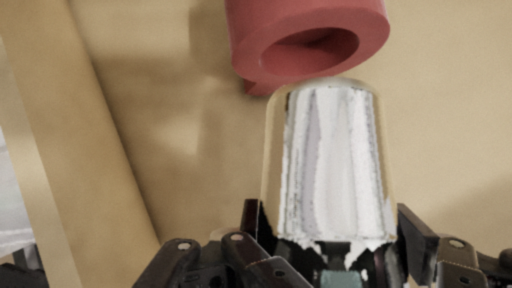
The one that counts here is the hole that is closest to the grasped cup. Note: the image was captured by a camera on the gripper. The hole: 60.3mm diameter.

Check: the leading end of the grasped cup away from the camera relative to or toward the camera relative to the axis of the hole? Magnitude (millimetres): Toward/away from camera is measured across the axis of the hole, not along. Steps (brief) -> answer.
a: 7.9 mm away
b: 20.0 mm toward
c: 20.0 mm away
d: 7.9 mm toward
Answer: Leading end at (322, 97), hole at (308, 55)
Gap along the axis ≈ 33.8 mm
Pushed straight in, it lands at (311, 38)
Its miss has a component of 15.8 px toward the camera
Scale that way ≈ 0.79 px/mm
Offset = 15.8 / 0.79 = 20.0 mm
So: b
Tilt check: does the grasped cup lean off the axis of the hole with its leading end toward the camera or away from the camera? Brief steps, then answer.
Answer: If it were straight, the grasped cup would be seen about 73° from end-on
It's seen about 68° from end-on
Its back end leans 73 - 68 = 5° toward the camera, so its leading end points away from the camera
So: away
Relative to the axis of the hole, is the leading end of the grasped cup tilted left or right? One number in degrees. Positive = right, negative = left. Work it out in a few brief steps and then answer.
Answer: Leading end at (322, 97)
50 mm back along its center line: (325, 193)
If it were straight, that would be at (339, 193)
The difference has a component of 14.4 px left
At about 2.09 px/mm, that's 14.4 / 2.09 = 6.9 mm
Its back end leans asin(6.9 / 50) = 8° that way, so its leading end points right
So: 8
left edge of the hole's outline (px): (260, 66)
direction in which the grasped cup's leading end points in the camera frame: [0.02, -0.97, 0.23]
